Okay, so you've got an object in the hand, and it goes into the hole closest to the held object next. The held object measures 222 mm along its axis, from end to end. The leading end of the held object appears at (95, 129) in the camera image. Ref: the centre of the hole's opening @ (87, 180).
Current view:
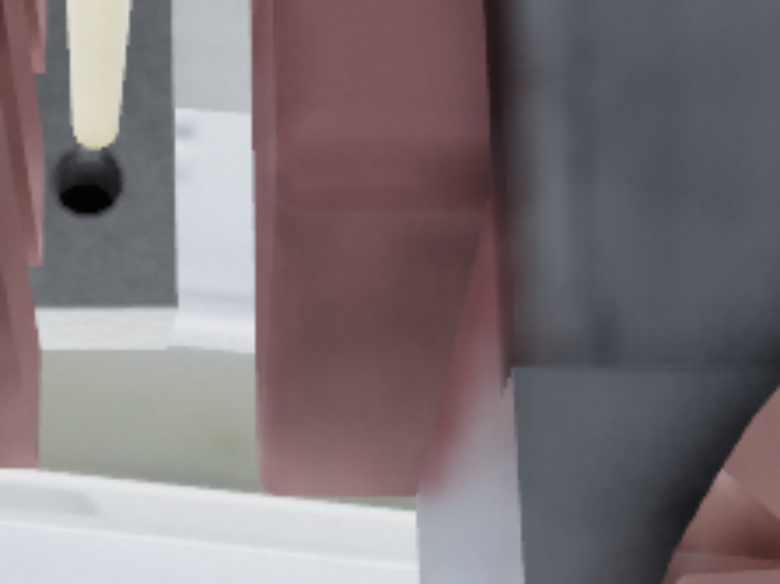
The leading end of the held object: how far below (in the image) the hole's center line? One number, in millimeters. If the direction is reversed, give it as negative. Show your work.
Leading end at (95, 129), hole at (87, 180)
Gap along the axis ≈ 13.1 mm
Pushed straight in, it lands at (93, 154)
Its miss has a component of 26.1 px toward the top of the picture
Scale that way ≈ 10.96 px/mm
Offset = 26.1 / 10.96 = 2.4 mm
Answer: -2.4

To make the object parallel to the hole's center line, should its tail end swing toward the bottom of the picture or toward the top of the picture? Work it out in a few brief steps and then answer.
Leading end at (95, 129)
30 mm back along its center line: (97, 43)
If it were straight, that would be at (100, 62)
The difference has a component of 19.1 px toward the top of the picture
At about 12.54 px/mm, that's 19.1 / 12.54 = 1.5 mm
Its tail end leans asin(1.5 / 30) = 3° that way, so its leading end points toward the bottom of the picture
Answer: Down
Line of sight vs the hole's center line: 9°
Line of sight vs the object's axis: 13°
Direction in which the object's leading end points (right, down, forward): [0.00, 0.37, 0.93]
